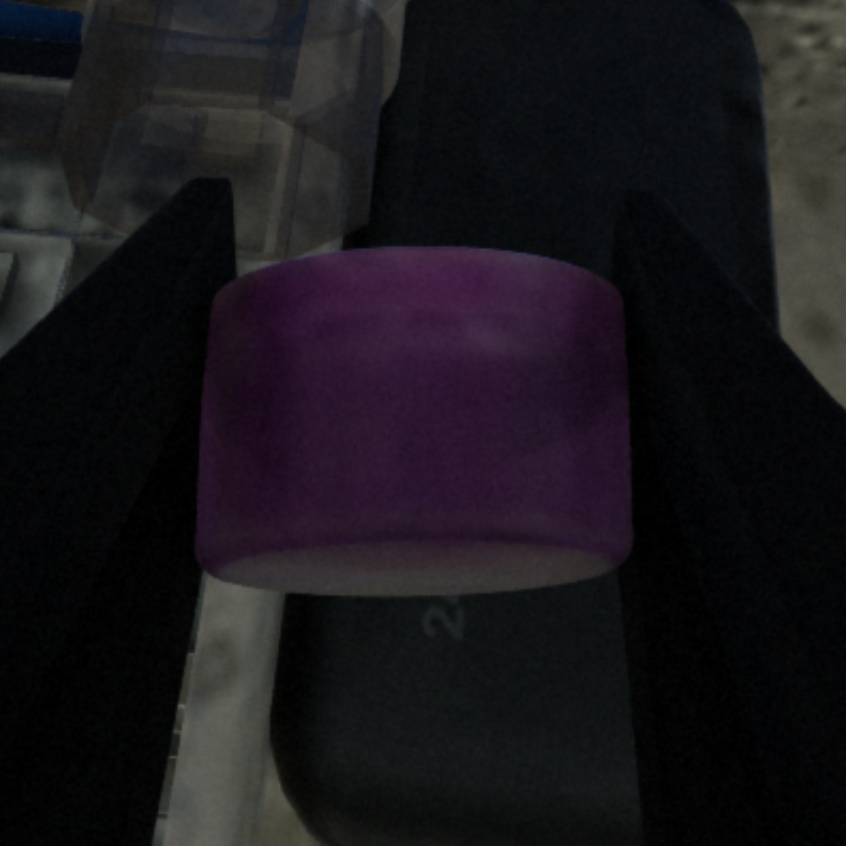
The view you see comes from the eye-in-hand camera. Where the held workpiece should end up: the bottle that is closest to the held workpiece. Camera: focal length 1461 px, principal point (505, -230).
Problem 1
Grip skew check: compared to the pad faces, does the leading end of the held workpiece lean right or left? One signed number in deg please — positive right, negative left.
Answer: -2
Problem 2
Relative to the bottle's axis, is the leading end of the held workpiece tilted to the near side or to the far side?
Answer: near side
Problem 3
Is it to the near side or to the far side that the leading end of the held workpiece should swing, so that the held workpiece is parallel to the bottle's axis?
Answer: far side
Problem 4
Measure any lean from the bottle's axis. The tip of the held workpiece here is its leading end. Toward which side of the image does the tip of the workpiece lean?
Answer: Left
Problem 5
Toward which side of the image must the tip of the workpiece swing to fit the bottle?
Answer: Right
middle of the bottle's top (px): (216, 183)
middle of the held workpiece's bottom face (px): (418, 309)
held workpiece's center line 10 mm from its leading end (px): (416, 457)
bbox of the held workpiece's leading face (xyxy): [209, 243, 624, 360]
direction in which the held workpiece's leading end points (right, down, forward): [-0.02, -0.81, 0.58]
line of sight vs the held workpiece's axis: 75°
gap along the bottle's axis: 8.3 mm
